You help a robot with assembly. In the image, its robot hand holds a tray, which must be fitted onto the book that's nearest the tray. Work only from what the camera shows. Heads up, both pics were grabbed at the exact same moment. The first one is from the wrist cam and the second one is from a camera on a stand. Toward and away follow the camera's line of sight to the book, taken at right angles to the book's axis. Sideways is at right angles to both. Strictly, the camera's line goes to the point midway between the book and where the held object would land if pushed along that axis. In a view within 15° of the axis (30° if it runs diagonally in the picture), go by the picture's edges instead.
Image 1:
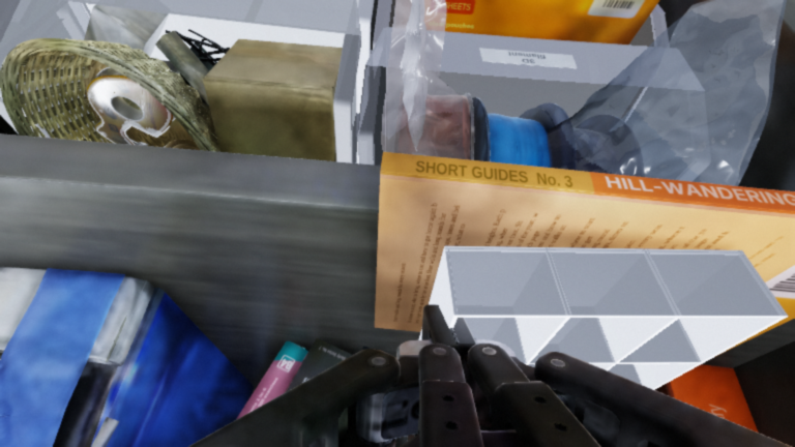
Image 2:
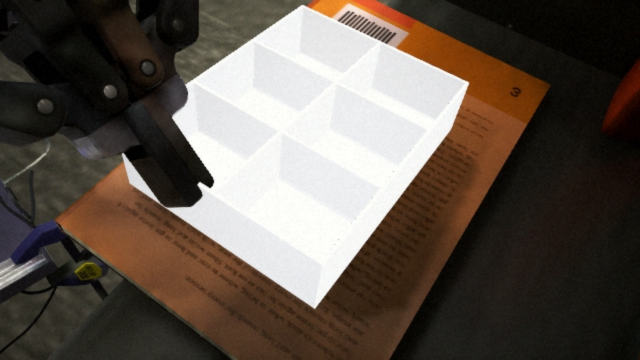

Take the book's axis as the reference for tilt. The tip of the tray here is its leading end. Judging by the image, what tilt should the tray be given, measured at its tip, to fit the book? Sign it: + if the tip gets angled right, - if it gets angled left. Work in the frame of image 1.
6°
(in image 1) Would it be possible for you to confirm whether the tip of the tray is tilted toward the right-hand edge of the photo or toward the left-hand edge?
It is tilted toward the left-hand edge.
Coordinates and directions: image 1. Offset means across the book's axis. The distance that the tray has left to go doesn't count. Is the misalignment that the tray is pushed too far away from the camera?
No
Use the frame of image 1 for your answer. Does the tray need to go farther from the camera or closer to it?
Farther from the camera, by 14.1 mm.
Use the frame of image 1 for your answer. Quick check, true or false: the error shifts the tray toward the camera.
True
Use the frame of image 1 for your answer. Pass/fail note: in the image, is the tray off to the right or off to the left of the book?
Off to the left
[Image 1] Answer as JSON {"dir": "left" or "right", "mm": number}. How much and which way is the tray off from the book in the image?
{"dir": "left", "mm": 18.0}
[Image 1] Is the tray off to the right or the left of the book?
It's off to the left.
